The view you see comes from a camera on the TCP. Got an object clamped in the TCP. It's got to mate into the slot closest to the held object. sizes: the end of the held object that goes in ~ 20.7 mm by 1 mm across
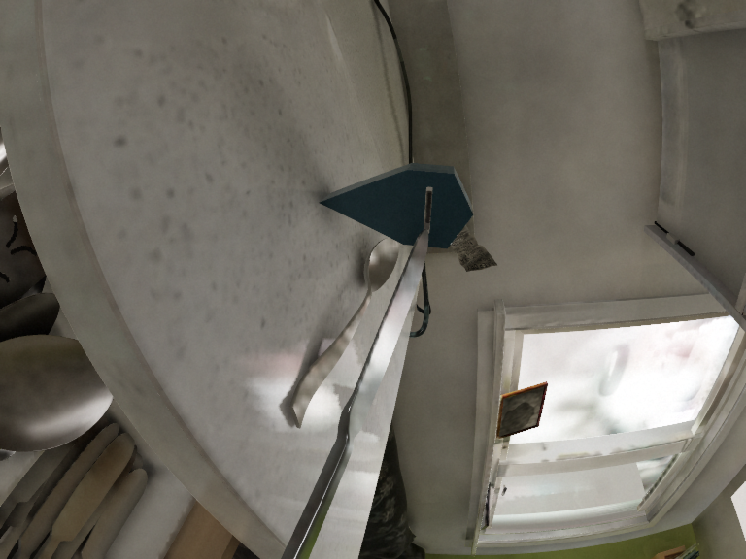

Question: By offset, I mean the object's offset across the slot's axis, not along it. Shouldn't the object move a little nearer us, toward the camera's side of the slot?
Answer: Yes
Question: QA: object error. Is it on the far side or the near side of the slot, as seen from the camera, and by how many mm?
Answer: Far side, 2.6 mm
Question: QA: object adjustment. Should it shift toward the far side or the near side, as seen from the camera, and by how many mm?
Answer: Near side, 2.6 mm
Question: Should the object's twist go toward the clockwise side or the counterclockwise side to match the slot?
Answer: clockwise
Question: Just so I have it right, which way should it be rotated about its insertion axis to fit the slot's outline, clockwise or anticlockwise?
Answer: Clockwise
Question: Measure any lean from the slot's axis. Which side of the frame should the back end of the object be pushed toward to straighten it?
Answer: Right
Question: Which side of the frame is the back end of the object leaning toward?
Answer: Left
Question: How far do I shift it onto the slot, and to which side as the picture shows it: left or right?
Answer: 2.3 mm to the left
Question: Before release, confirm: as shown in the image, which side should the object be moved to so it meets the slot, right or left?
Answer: Left
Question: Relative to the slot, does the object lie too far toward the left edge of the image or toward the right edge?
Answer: It lies too far toward the right edge.
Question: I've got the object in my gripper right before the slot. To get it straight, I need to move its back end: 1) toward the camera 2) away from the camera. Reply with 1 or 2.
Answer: 1
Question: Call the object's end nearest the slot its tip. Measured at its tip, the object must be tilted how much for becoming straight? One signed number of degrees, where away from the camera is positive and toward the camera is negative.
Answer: +22.4°
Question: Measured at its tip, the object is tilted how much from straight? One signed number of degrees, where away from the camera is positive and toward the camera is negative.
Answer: -22.4°
